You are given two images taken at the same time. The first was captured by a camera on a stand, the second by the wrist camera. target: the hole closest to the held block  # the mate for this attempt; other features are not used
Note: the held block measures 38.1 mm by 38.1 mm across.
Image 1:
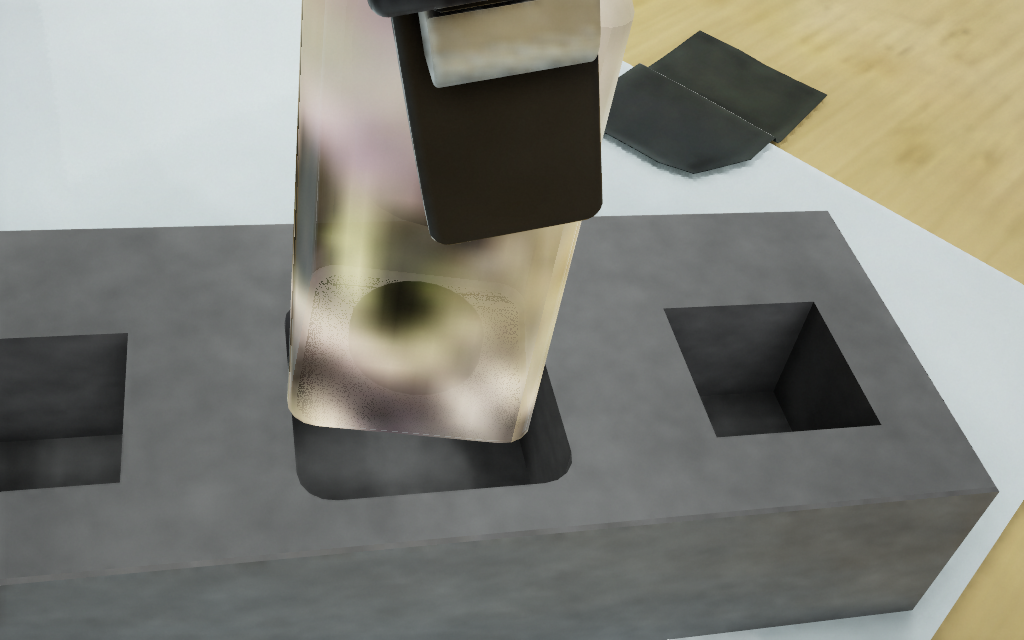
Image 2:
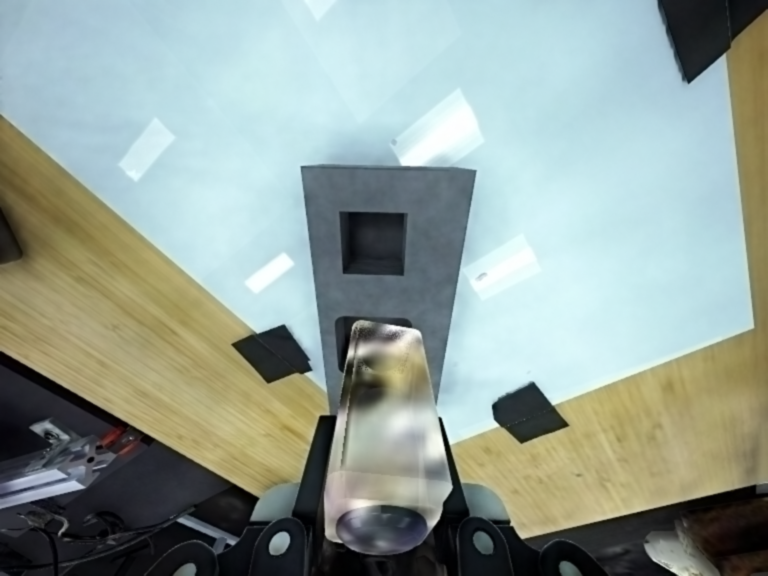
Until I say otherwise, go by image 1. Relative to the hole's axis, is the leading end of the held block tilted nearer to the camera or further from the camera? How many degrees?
Nearer, 2 degrees
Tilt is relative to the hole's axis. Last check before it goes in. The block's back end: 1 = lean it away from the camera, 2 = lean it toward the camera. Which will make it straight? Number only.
2
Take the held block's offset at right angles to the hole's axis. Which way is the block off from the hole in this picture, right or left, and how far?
Left, 2.2 mm
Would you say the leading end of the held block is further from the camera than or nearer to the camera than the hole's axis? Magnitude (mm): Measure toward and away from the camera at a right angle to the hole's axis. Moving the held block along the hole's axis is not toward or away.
Further, 4.9 mm
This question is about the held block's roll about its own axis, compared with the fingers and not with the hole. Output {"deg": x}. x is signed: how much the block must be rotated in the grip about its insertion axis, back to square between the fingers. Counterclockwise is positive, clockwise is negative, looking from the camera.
{"deg": 10}
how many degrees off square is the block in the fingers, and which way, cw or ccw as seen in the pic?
10° cw
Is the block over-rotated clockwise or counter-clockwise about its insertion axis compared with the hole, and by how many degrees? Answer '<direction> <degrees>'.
clockwise 11
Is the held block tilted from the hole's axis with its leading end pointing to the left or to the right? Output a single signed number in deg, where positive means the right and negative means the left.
-1
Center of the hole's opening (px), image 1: [423, 385]
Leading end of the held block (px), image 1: [413, 352]
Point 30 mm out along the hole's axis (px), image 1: [439, 249]
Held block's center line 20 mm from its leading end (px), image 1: [426, 260]
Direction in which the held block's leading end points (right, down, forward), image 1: [-0.16, 0.73, 0.67]
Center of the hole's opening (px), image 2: [373, 347]
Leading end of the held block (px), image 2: [382, 349]
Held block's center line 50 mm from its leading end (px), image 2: [381, 436]
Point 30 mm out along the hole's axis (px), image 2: [369, 389]
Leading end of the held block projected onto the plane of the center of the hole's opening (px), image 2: [382, 346]
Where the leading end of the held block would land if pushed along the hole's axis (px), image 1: [412, 362]
